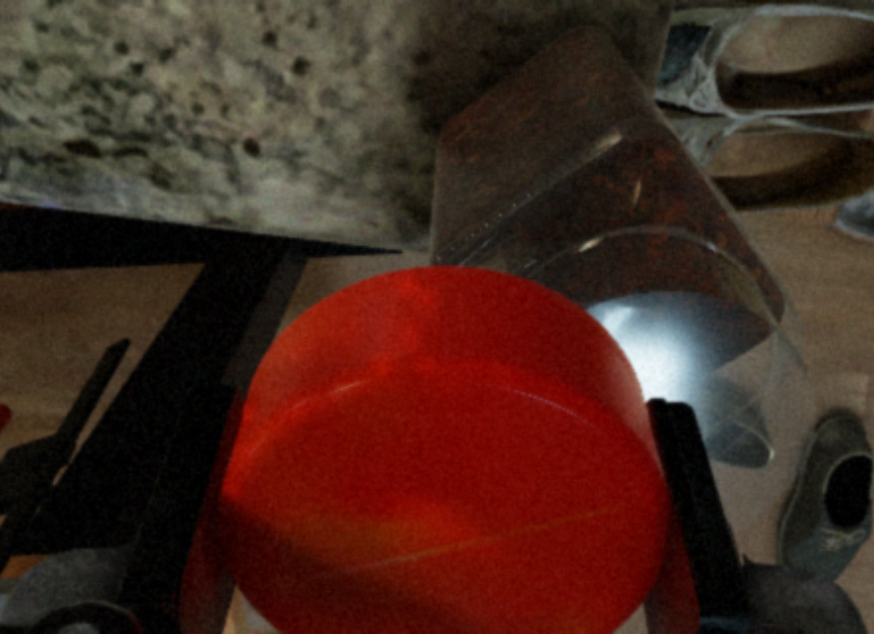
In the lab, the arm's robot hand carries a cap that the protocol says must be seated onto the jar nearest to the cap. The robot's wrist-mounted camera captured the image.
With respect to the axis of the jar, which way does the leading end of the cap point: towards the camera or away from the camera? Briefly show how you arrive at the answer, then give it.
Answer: If it were straight, the cap would be seen about 34° from end-on
It's seen about 39° from end-on
Its tail end leans 39 - 34 = 5° away from the camera, so its leading end points towards the camera
Answer: towards
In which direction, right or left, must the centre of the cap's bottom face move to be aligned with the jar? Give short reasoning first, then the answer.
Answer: Leading end at (445, 434), jar at (652, 436)
Gap along the axis ≈ 11.5 mm
Pushed straight on, it lands at (447, 391)
Its miss has a component of 197.2 px left
Scale that way ≈ 6.52 px/mm
Offset = 197.2 / 6.52 = 30.2 mm
Answer: right
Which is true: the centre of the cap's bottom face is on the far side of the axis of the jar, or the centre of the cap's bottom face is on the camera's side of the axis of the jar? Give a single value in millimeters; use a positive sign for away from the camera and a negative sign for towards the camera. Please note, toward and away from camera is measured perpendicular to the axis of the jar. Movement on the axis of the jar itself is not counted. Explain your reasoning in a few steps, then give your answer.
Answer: Leading end at (445, 434), jar at (652, 436)
Gap along the axis ≈ 11.5 mm
Pushed straight on, it lands at (447, 391)
Its miss has a component of 69.4 px towards the camera
Scale that way ≈ 5.47 px/mm
Offset = 69.4 / 5.47 = 12.7 mm
Answer: -12.7
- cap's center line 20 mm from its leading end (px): (441, 537)
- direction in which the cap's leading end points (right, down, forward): [0.00, -0.54, 0.84]
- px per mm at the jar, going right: 6.5
